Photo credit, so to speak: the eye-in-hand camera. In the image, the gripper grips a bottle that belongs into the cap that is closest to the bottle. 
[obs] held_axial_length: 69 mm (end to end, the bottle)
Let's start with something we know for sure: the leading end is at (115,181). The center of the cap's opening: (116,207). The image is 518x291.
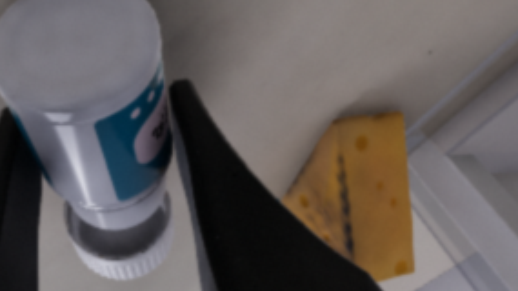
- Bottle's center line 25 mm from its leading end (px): (102,138)
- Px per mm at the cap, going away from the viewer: 2.8
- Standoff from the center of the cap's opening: 17.0 mm
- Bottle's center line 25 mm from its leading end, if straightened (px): (102,137)
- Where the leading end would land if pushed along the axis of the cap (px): (122,205)
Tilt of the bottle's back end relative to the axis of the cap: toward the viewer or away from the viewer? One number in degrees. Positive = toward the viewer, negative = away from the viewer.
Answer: 1
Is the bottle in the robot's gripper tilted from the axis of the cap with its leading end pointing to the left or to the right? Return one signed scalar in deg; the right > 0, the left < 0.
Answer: 1
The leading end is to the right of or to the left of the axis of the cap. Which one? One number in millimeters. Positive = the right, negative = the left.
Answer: 2.2
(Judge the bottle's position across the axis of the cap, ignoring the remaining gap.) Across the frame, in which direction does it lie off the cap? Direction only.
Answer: right
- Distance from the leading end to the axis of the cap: 2.2 mm
